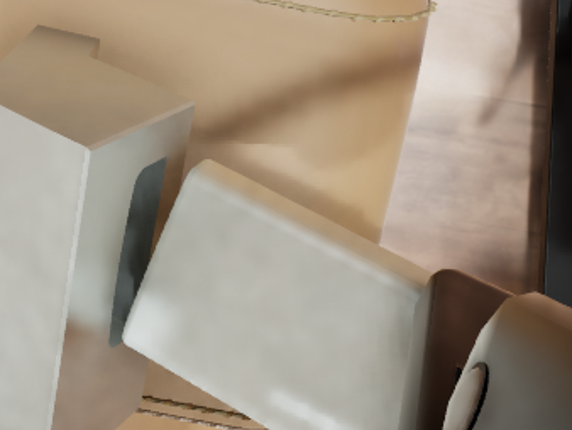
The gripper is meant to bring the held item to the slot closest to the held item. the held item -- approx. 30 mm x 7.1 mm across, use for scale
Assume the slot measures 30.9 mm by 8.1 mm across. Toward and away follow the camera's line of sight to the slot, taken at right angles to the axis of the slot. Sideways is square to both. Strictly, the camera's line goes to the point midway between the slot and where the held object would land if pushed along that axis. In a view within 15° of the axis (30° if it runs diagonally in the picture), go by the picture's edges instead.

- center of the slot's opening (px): [135, 256]
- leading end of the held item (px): [158, 250]
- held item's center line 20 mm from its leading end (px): [280, 317]
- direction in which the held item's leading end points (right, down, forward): [-0.88, -0.41, 0.24]
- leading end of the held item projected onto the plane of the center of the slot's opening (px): [142, 241]
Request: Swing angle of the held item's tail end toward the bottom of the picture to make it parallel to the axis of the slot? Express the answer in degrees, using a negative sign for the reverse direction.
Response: -0.4
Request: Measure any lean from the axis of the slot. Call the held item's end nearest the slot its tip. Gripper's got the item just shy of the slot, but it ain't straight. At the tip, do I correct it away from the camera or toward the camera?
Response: Away
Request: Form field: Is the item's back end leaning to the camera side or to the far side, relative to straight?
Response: The back end leans 14.5° to the far side.
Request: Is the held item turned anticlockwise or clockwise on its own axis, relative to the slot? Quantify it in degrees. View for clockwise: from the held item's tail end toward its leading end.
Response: 9.8° clockwise
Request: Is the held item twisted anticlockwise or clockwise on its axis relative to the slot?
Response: clockwise
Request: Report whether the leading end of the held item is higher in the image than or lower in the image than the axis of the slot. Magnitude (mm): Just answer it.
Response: 2.3 mm higher
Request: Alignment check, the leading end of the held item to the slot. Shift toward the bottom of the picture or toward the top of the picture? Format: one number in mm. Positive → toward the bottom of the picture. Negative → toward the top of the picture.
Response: 2.3
